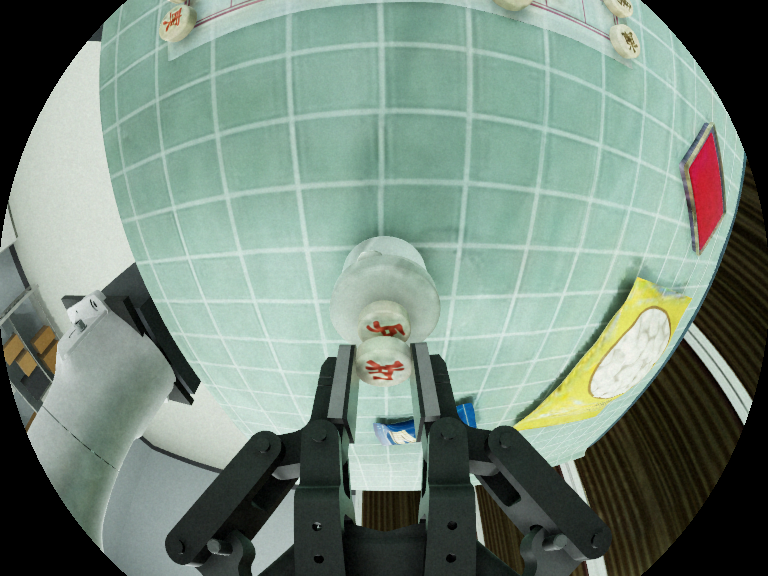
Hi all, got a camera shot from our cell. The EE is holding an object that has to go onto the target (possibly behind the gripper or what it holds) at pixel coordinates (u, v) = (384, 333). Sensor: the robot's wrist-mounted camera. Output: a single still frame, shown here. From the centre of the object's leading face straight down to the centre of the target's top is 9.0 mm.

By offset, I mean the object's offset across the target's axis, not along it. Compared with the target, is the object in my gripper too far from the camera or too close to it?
It's too far from the camera.
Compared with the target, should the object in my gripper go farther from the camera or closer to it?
It should go closer to the camera.
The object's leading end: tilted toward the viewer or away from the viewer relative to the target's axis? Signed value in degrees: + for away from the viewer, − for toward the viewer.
-1
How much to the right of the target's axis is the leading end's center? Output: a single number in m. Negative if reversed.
0.000
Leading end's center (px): (383, 354)
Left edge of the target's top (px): (357, 333)
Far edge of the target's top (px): (384, 351)
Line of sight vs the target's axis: 43°
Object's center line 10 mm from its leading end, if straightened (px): (383, 371)
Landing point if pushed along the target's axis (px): (383, 340)
